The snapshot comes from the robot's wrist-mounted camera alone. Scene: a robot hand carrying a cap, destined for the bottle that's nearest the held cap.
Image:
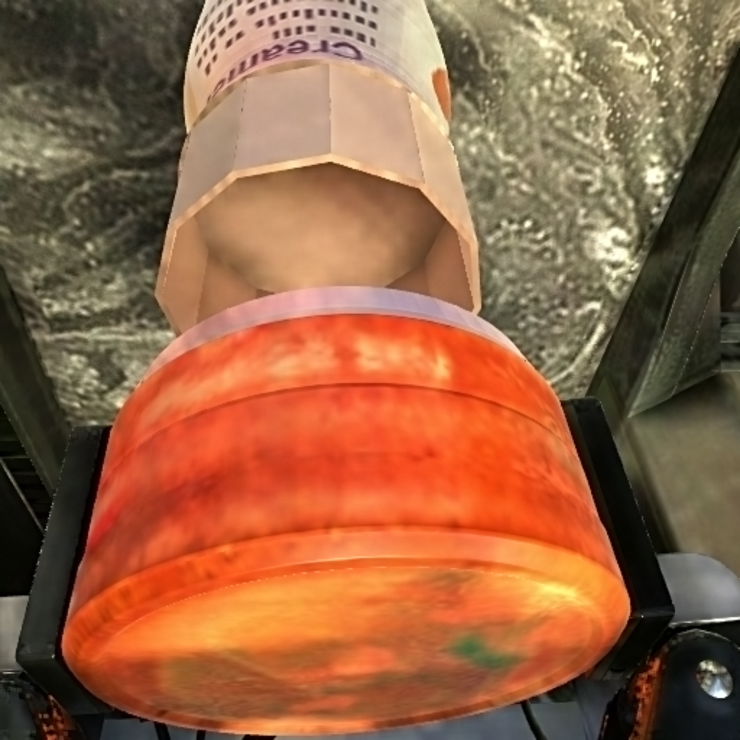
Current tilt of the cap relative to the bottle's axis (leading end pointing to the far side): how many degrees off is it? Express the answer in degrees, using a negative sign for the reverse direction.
-3

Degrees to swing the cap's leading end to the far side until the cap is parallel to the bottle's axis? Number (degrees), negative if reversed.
3

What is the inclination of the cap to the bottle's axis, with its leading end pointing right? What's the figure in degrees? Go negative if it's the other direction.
-1

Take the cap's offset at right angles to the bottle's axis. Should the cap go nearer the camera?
No

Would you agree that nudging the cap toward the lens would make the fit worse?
Yes

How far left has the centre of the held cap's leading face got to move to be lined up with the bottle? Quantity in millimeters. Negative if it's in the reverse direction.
3

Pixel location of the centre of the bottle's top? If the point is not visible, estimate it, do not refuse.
(321, 301)

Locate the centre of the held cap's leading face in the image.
(339, 431)

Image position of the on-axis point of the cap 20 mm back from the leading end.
(346, 542)

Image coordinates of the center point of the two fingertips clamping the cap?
(338, 410)

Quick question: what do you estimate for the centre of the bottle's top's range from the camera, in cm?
13.8 cm

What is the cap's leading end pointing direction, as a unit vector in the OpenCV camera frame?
[-0.07, -0.77, 0.64]

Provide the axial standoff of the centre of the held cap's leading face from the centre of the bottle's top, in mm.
33

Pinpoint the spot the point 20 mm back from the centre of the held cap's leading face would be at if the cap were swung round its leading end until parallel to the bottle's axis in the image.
(342, 539)

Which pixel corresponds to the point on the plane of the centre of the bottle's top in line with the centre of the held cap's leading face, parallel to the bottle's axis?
(336, 298)
